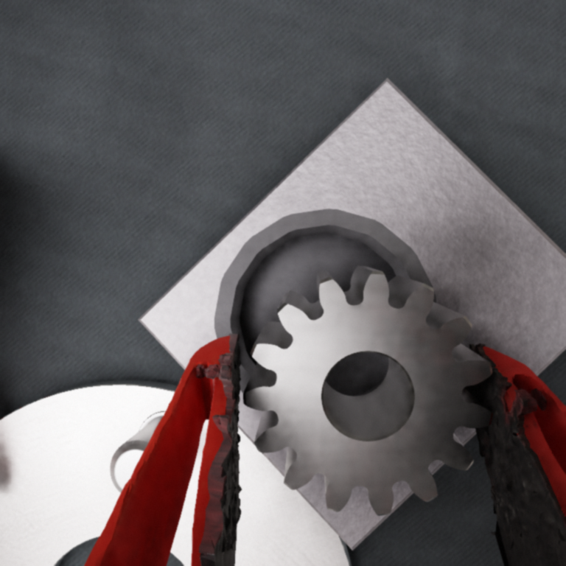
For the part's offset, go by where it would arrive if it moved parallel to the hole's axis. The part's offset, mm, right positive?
6.2 mm

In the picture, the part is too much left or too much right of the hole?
Too much right

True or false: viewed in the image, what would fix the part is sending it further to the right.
False

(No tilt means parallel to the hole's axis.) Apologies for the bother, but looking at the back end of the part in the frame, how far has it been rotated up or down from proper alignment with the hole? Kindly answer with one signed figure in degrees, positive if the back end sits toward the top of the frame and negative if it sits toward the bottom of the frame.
-6°

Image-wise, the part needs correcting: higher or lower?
Higher

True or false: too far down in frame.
True

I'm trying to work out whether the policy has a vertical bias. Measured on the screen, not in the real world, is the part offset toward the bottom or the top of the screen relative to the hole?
Bottom
